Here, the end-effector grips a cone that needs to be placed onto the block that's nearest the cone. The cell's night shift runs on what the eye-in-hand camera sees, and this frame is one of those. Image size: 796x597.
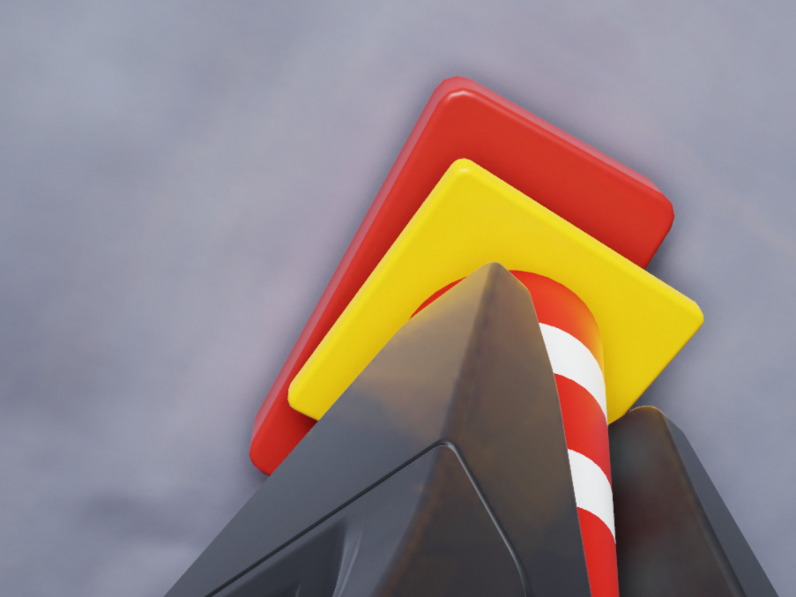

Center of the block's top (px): [459, 337]
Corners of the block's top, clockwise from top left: [446, 78], [683, 205], [470, 554], [240, 467]
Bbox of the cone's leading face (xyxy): [283, 151, 702, 507]
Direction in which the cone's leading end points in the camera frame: [-0.17, -0.49, 0.85]
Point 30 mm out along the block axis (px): [496, 506]
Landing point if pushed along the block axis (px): [491, 327]
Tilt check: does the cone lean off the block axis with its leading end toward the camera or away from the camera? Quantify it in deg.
Toward, 8°
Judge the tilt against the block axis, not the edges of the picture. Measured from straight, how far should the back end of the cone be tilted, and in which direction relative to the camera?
8°, toward the camera
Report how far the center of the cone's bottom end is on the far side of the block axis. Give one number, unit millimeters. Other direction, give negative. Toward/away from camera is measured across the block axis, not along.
-0.2
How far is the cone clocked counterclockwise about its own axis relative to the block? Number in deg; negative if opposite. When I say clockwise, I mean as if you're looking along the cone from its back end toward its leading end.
-6
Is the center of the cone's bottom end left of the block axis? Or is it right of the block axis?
Right
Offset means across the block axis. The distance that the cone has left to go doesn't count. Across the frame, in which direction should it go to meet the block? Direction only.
left
